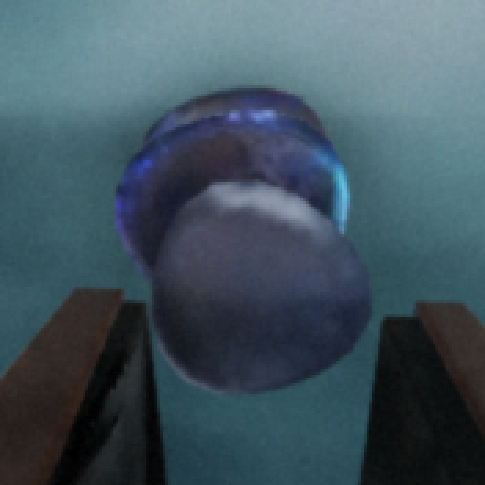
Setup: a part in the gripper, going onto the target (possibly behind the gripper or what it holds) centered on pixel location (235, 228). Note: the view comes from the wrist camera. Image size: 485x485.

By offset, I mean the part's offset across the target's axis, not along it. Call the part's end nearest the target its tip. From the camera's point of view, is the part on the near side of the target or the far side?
The far side.

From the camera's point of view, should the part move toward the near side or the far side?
Toward the near side.

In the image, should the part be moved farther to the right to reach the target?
No
